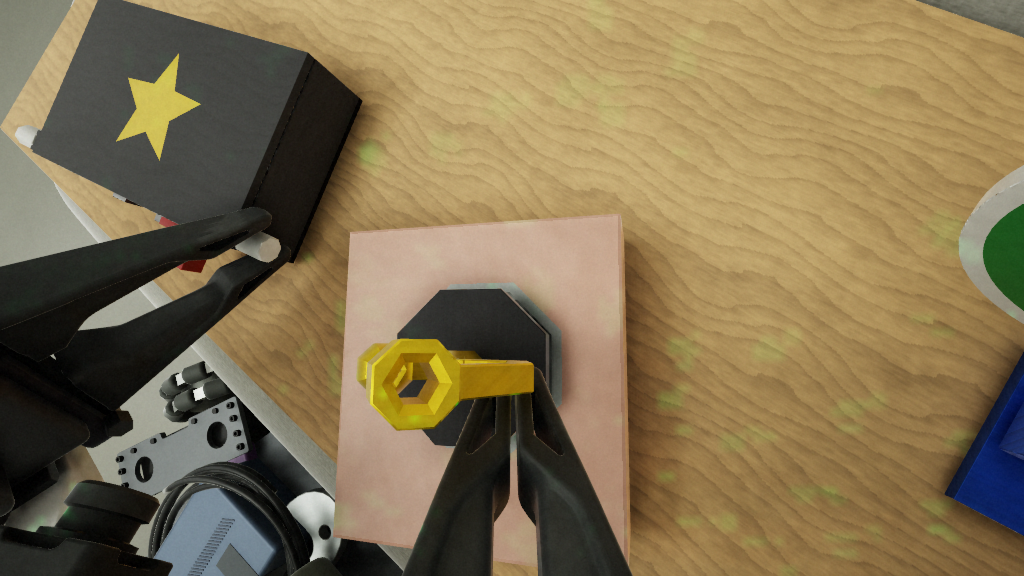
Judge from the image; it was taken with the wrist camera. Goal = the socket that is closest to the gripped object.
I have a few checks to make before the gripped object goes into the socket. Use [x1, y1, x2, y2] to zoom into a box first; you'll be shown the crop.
[170, 100, 630, 560]
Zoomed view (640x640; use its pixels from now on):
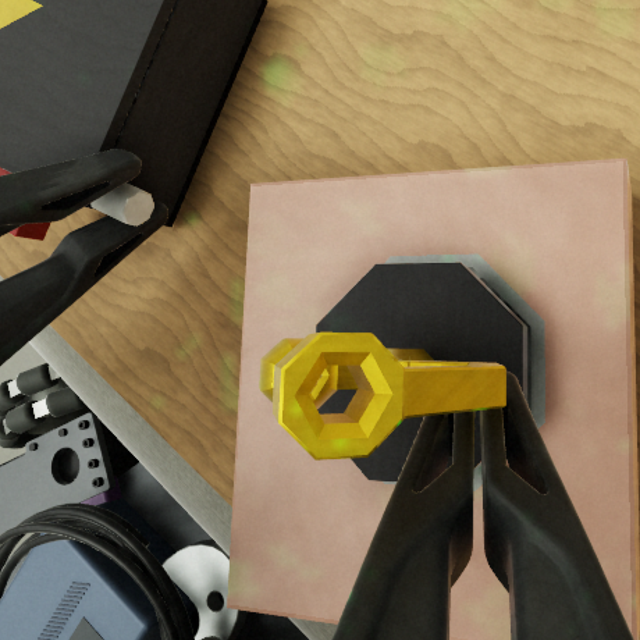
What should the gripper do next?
Swing the gripped object's back end 5° away from the camera, pivoting on its leading end. Then guide it straight in.
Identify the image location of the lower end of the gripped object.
(427, 369)
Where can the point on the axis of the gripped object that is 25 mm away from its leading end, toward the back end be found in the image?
(391, 372)
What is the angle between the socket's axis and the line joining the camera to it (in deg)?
20
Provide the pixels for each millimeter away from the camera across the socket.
4.1
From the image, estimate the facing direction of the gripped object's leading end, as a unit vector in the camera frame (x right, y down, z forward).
[0.19, 0.14, 0.97]
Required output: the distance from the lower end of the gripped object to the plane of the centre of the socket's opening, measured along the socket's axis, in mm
3.5
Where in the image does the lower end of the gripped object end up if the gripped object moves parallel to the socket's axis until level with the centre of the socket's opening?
(432, 368)
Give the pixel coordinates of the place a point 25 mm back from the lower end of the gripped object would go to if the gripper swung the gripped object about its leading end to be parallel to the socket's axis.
(381, 374)
